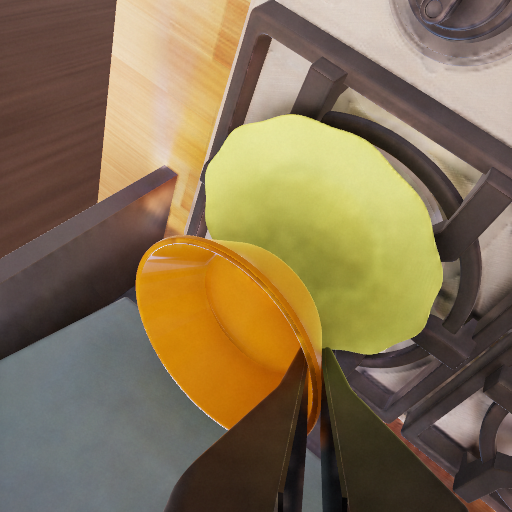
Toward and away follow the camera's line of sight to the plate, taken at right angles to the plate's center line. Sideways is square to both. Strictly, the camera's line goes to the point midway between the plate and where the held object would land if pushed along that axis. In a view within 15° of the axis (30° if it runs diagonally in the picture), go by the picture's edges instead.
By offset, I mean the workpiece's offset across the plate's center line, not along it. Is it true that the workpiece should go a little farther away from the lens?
No

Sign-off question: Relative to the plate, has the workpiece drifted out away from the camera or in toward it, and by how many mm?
Out away from the camera, 15.7 mm

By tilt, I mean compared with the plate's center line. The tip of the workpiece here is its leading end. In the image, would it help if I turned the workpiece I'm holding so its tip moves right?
No

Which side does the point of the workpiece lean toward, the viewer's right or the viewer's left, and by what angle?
The viewer's right, 4°
